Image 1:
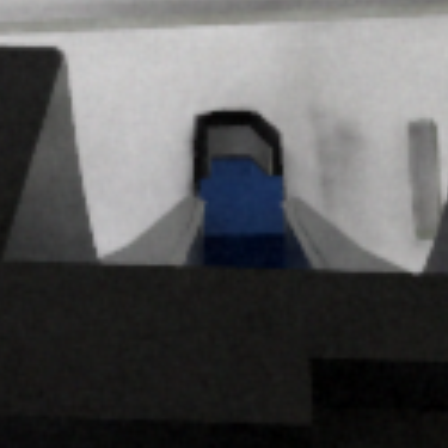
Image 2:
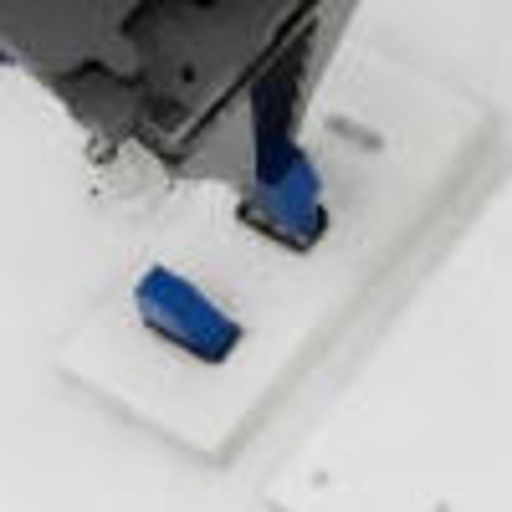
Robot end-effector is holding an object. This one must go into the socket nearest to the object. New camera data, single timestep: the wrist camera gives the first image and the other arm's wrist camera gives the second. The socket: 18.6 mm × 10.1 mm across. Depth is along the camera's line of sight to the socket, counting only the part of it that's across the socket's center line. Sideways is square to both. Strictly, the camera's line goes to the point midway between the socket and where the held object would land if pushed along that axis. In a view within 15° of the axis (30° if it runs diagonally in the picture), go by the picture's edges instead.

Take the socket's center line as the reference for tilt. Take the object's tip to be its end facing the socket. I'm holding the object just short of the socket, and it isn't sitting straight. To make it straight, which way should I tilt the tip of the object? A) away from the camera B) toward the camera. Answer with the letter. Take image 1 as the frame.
A
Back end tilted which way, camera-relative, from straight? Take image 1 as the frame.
Away from the camera.
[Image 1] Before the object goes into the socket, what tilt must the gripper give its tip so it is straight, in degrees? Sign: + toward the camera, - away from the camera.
-5.6°
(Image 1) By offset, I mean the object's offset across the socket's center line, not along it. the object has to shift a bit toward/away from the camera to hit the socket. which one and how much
toward, 2.0 mm
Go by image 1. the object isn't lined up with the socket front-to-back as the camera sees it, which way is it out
back, away from the camera
